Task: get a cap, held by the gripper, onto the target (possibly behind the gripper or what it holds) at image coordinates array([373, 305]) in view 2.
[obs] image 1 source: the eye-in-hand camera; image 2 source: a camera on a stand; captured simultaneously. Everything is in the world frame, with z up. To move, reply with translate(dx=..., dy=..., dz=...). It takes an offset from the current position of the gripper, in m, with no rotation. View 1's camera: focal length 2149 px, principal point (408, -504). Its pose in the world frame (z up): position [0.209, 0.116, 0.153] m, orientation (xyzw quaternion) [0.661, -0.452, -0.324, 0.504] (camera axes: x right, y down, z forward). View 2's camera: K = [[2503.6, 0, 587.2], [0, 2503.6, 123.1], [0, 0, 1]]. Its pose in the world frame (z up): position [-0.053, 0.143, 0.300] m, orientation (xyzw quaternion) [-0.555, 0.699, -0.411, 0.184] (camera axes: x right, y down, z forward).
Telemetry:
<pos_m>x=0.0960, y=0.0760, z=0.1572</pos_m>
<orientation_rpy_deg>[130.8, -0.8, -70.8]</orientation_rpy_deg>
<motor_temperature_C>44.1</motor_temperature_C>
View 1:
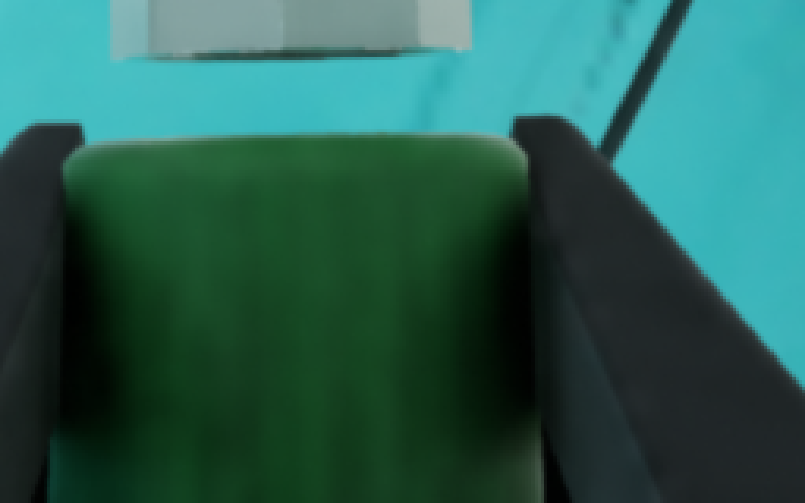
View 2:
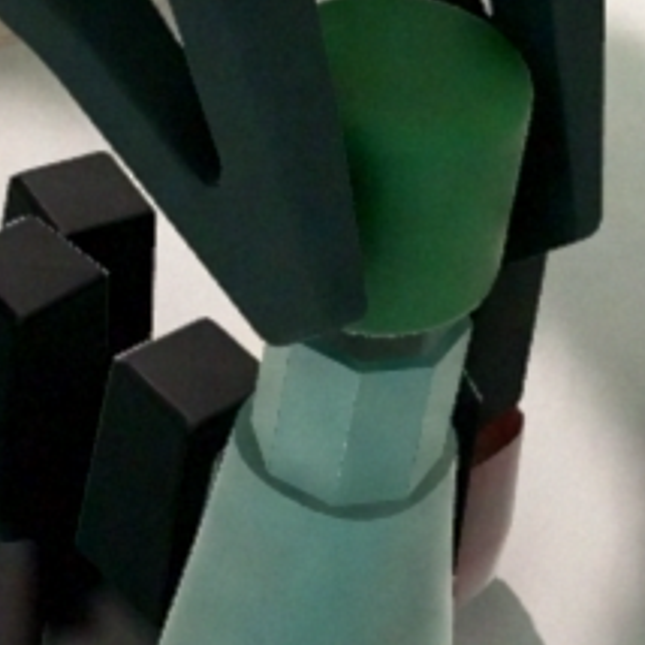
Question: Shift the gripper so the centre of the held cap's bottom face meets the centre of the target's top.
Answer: translate(dx=-0.0018, dy=-0.0004, dz=-0.0040)
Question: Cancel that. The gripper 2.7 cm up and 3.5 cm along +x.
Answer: translate(dx=0.0350, dy=0.0000, dz=0.0270)
